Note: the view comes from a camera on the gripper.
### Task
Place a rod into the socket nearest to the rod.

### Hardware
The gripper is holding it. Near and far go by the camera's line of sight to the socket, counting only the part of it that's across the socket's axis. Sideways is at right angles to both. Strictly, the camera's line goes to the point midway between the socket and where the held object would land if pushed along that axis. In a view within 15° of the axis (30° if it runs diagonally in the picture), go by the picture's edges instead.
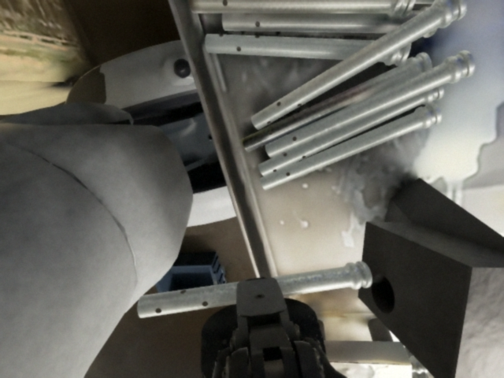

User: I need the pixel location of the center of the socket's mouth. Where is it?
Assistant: (382, 293)

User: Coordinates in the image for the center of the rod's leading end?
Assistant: (365, 273)

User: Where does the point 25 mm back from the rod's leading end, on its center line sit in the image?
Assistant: (324, 279)

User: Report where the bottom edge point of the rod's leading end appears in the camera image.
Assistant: (369, 287)

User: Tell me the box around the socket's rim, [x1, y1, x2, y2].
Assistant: [371, 274, 394, 313]

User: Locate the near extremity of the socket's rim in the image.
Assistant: (394, 294)

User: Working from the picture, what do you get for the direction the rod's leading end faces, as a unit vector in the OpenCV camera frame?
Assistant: [0.99, -0.12, 0.07]

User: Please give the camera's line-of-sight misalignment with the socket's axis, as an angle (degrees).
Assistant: 57

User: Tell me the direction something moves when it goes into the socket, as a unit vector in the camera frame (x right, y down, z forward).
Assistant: [0.99, 0.04, 0.10]

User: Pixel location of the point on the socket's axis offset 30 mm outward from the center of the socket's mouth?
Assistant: (330, 293)

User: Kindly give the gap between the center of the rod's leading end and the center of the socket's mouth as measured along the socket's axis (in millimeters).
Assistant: 6.4

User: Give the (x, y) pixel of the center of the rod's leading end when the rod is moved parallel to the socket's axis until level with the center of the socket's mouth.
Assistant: (376, 273)

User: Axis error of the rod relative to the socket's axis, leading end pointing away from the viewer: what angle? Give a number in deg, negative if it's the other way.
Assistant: -5

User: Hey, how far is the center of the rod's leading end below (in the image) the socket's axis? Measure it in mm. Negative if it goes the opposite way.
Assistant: -10.3

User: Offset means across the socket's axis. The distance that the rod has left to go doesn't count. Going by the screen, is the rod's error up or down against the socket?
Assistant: The error is up on the screen.

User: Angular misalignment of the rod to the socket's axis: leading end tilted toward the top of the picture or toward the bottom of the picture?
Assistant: Up

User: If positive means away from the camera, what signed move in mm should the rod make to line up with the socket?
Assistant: -2.5 mm
